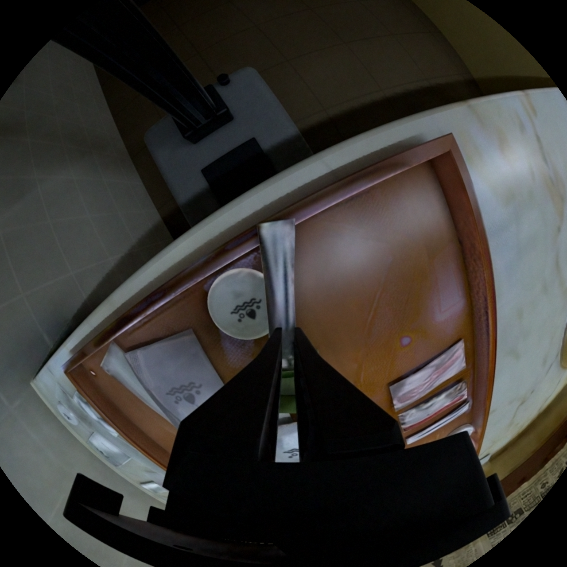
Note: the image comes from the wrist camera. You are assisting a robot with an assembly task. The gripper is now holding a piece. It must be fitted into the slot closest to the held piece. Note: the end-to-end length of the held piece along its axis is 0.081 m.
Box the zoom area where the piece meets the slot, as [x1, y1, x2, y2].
[240, 250, 370, 380]
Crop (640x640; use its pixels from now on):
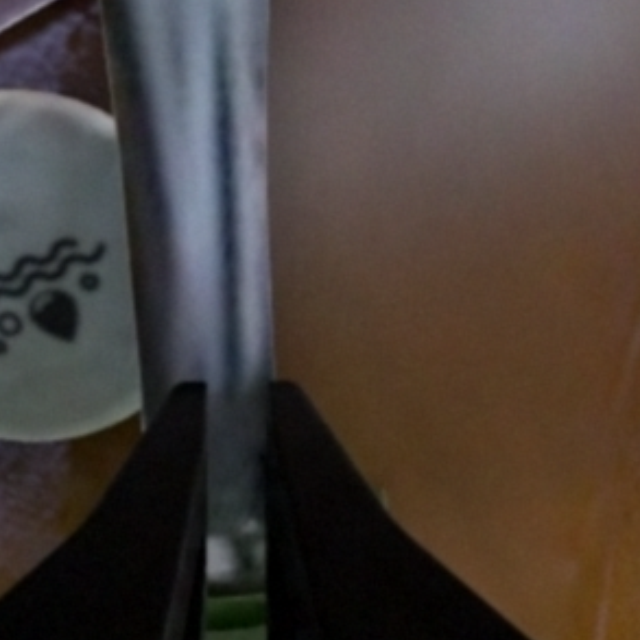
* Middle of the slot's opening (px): (220, 616)
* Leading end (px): (223, 603)
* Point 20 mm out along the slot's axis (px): (211, 468)
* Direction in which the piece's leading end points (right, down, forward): [0.05, 0.95, 0.30]
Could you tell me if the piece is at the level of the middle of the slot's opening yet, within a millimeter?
Yes
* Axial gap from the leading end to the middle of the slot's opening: 0.2 mm
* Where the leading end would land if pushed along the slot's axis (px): (223, 604)
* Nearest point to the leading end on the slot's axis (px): (220, 614)
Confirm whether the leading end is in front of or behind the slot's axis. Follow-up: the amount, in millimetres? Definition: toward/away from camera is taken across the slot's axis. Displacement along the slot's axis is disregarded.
2.1 mm behind
